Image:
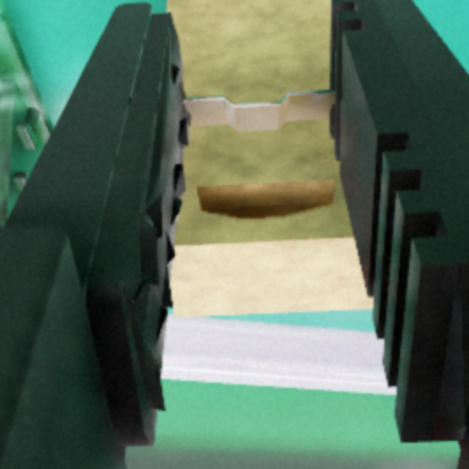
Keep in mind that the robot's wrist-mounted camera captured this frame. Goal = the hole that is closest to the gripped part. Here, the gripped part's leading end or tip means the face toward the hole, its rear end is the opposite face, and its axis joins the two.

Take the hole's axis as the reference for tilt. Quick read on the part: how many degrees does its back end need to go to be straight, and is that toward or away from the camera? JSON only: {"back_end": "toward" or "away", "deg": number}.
{"back_end": "away", "deg": 23}

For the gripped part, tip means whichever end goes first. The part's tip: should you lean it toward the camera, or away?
toward

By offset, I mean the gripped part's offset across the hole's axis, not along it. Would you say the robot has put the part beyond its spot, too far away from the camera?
No

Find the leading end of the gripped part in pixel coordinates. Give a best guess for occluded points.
(263, 116)

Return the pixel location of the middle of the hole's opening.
(266, 199)

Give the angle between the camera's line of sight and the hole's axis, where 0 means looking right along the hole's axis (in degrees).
31

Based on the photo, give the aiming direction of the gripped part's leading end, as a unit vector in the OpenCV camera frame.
[0.06, 0.30, 0.95]

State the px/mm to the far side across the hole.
6.2

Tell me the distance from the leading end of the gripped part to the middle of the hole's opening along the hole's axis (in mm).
21

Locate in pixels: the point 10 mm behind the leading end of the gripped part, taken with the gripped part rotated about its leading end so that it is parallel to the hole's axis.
(260, 56)

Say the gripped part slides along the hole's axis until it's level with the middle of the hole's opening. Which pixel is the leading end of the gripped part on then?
(268, 210)
